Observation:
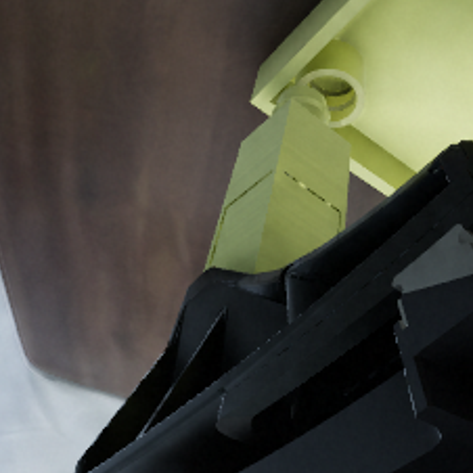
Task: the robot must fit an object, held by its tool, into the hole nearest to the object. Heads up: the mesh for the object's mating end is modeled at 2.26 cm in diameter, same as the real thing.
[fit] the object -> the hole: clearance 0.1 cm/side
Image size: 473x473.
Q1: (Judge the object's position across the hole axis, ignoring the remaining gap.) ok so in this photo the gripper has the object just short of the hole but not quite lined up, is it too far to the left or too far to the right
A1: too far to the left

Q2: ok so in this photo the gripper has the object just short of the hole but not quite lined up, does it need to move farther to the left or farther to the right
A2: farther to the right

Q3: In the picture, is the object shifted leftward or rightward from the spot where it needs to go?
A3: It's shifted leftward.

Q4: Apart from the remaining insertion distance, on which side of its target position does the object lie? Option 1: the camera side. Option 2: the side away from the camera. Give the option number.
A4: 1

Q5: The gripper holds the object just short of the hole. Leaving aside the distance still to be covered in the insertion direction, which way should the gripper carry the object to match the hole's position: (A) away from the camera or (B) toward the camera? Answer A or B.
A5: A

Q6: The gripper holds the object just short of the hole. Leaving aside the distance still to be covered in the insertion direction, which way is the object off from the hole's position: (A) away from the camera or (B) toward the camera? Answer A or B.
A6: B
